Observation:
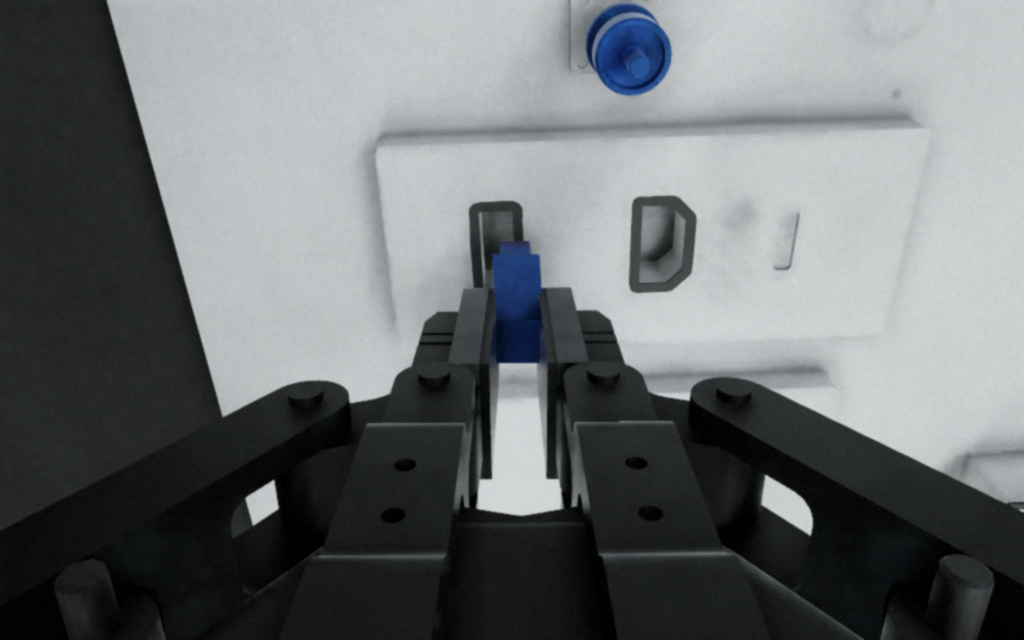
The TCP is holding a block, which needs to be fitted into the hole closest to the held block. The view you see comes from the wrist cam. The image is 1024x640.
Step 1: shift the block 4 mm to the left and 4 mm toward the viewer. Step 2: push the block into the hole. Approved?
No. Turn the block 2 degrees anticlockwise, as seen from its tail end. Then make that move, and guide it straight in.
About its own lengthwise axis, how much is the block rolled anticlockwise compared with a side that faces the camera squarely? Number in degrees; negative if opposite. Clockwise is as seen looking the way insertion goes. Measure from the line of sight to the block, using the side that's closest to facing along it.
-3
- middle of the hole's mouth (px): (497, 252)
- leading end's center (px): (514, 277)
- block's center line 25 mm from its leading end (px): (517, 336)
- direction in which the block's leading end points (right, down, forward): [-0.02, -0.50, 0.87]
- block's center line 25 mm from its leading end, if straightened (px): (516, 335)
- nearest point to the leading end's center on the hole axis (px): (497, 262)
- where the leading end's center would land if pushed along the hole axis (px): (514, 266)
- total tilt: 1 degree
